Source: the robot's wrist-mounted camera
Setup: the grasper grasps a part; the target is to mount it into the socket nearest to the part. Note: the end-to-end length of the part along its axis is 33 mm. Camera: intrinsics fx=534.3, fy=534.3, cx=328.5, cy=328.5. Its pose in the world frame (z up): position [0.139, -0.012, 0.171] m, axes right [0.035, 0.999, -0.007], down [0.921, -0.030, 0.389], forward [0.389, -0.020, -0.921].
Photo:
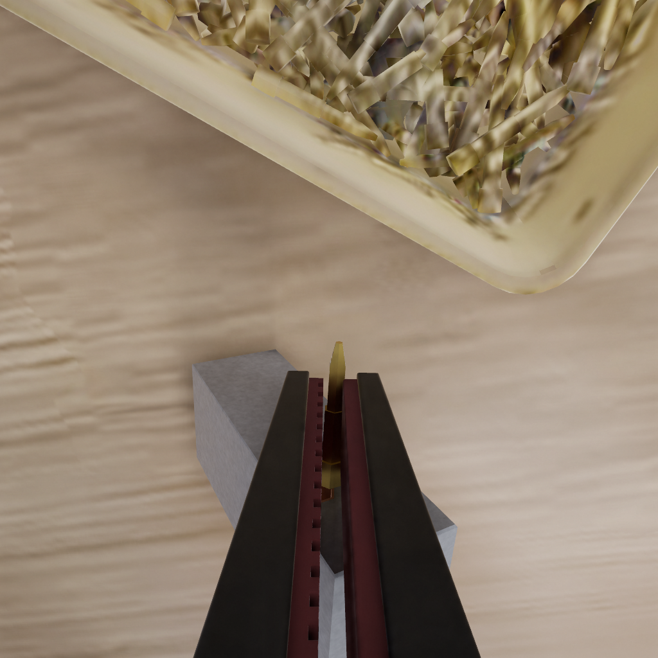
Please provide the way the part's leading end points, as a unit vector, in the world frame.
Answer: [0.99, -0.09, 0.09]
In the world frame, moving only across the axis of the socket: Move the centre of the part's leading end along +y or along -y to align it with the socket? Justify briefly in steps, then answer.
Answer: Move right ≈ -2.6 mm, along [0.09, 1.00, 0.02]
Move farther from the camera ≈ -0.3 mm, along [0.00, 0.02, -1.00]
y: -2.6 × 1.0 + -0.3 × 0.02 = -2.6 mm
So: -y
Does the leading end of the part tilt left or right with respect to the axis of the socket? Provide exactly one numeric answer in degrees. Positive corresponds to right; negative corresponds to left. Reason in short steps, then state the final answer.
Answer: Leading end at [329, 481]
30 mm back along its center line: [338, 356]
If it were straight, that would be at [337, 361]
The difference has a component of 0.9 px right
At about 4.87 px/mm, that's 0.9 / 4.87 = 0.2 mm
Its tail end leans asin(0.2 / 30) = 0° that way
So: 0
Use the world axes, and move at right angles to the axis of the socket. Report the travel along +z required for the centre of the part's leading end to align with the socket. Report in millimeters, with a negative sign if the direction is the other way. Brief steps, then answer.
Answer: Move right ≈ -2.6 mm, along [0.09, 1.00, 0.02]
Move farther from the camera ≈ -0.3 mm, along [0.00, 0.02, -1.00]
z: -2.6 × 0.02 + -0.3 × -1.0 = 0.2 mm
So: 0.2
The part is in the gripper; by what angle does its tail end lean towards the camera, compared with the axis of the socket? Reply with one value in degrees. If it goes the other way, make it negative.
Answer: -5
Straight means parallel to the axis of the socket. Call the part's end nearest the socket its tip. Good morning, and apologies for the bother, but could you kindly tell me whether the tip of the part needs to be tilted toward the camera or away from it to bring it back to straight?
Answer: Away
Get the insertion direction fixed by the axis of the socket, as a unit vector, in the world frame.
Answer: [1.00, -0.09, 0.00]
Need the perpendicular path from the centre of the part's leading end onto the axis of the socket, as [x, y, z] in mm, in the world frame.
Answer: [-0.2, -2.6, 0.2]
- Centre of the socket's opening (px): [317, 490]
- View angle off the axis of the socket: 50°
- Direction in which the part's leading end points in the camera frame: [-0.06, 0.95, 0.30]
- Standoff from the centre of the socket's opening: 2.7 mm
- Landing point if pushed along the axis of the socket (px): [328, 490]
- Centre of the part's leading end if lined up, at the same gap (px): [318, 481]
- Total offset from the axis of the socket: 2.6 mm
